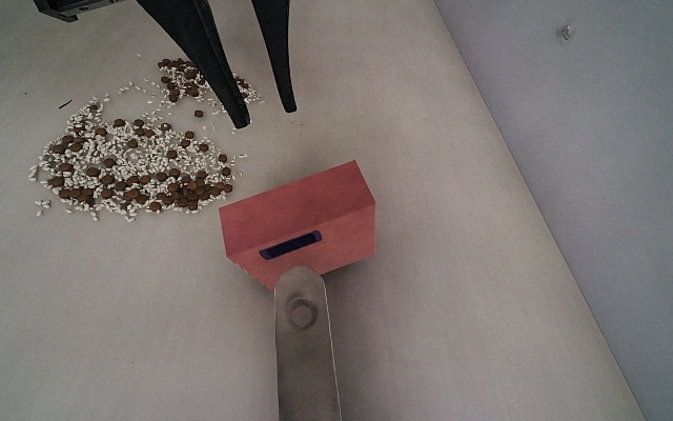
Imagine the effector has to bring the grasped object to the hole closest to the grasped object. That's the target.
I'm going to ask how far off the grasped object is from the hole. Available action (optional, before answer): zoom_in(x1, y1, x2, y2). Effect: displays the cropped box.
zoom_in(160, 121, 460, 421)
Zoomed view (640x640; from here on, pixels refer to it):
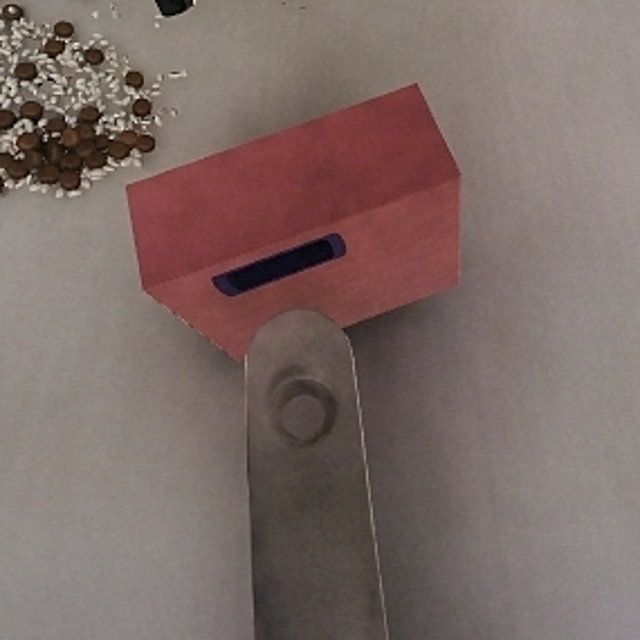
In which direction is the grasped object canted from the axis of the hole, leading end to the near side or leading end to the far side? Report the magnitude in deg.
far side, 1.3 deg
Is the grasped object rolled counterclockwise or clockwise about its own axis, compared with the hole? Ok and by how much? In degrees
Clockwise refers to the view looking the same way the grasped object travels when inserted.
clockwise, 11.4 deg
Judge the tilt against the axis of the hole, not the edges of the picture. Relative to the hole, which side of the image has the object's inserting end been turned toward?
Right
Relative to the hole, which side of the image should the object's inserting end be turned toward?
Left
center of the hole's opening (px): (281, 265)
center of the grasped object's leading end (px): (295, 313)
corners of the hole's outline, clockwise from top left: (222, 276), (327, 237), (336, 256), (237, 292)
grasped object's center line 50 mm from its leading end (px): (315, 555)
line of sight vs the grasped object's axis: 68.8 deg
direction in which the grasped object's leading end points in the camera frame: [-0.14, -0.84, 0.52]
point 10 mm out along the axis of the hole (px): (292, 302)
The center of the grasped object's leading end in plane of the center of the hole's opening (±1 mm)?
no
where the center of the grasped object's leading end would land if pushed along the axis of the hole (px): (281, 265)
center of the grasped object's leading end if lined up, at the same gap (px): (295, 313)
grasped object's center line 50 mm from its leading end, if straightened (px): (362, 542)
